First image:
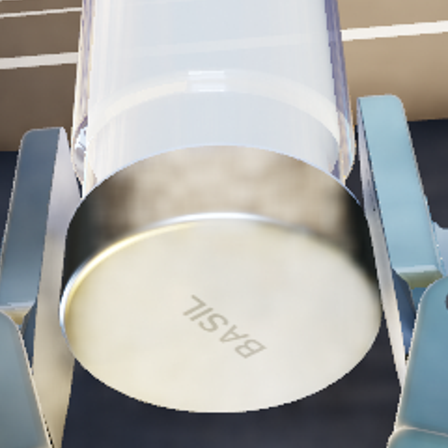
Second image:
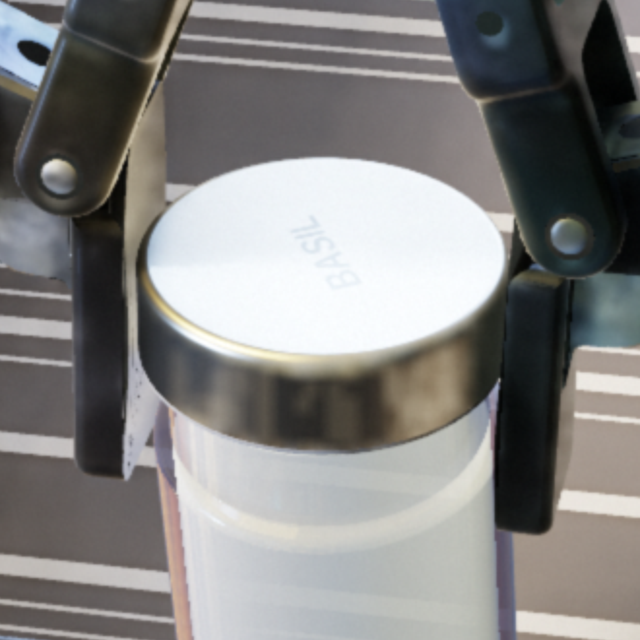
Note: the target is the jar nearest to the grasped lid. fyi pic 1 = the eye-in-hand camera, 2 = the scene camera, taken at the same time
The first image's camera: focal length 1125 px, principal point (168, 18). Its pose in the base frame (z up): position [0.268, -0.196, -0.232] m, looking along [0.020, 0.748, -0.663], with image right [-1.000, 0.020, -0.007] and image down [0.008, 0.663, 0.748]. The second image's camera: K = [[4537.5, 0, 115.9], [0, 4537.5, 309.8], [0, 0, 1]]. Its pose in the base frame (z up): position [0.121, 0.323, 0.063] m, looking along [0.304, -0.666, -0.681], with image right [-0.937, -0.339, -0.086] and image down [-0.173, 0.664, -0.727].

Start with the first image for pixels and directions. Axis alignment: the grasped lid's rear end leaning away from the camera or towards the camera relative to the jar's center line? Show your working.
If it were straight, the grasped lid would be seen about 60° from end-on
It's seen about 51° from end-on
Its rear end leans 60 - 51 = 9° towards the camera, so its leading end points away from the camera
Answer: towards
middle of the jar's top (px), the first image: (213, 168)
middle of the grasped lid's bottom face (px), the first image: (217, 247)
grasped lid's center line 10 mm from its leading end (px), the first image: (219, 303)
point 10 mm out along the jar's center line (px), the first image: (214, 225)
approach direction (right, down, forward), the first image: [0.01, -0.75, 0.66]
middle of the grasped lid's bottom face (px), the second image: (322, 348)
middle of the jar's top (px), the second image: (329, 411)
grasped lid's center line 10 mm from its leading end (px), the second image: (322, 279)
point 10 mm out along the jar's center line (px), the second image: (324, 353)
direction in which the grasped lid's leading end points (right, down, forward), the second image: [0.03, 0.83, 0.56]
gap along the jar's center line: 12.7 mm
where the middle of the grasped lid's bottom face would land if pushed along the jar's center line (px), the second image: (328, 422)
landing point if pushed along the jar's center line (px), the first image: (215, 175)

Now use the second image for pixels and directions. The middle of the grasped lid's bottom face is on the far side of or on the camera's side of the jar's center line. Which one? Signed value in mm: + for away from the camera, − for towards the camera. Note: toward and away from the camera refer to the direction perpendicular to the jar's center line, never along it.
-1.8

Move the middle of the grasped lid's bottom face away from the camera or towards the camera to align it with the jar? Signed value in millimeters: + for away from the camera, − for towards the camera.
1.8

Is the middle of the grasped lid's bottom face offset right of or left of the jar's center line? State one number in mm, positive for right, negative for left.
-0.2
